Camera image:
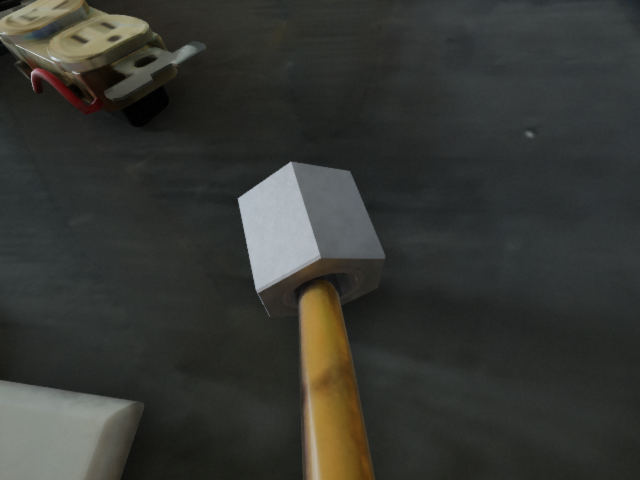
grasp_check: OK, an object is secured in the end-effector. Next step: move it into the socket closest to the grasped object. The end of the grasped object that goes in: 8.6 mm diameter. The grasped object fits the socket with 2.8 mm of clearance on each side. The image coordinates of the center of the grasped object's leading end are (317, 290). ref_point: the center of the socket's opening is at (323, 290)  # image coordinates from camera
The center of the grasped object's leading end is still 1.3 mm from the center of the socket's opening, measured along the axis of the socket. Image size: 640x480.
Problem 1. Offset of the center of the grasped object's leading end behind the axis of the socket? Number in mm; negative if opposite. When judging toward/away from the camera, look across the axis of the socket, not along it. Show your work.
Leading end at (317, 290), socket at (323, 290)
Gap along the axis ≈ 1.3 mm
Pushed straight in, it lands at (316, 284)
Its miss has a component of 7.7 px toward the viewer
Scale that way ≈ 1.93 px/mm
Offset = 7.7 / 1.93 = 4.0 mm
=> -4.0
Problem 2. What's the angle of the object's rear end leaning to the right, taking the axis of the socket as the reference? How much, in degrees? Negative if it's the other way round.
-7
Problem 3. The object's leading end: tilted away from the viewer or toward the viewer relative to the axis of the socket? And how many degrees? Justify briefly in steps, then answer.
If it were straight, the object would be seen about 68° from end-on
It's seen about 50° from end-on
Its rear end leans 68 - 50 = 18° toward the viewer, so its leading end points away from the viewer
=> away, 18 degrees
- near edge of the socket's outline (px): (320, 276)
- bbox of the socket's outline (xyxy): [289, 272, 357, 305]
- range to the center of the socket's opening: 7.4 cm
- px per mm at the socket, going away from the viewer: 1.8
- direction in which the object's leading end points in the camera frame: [-0.09, -0.66, 0.74]
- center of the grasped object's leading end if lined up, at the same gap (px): (325, 296)
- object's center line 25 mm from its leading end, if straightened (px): (359, 432)
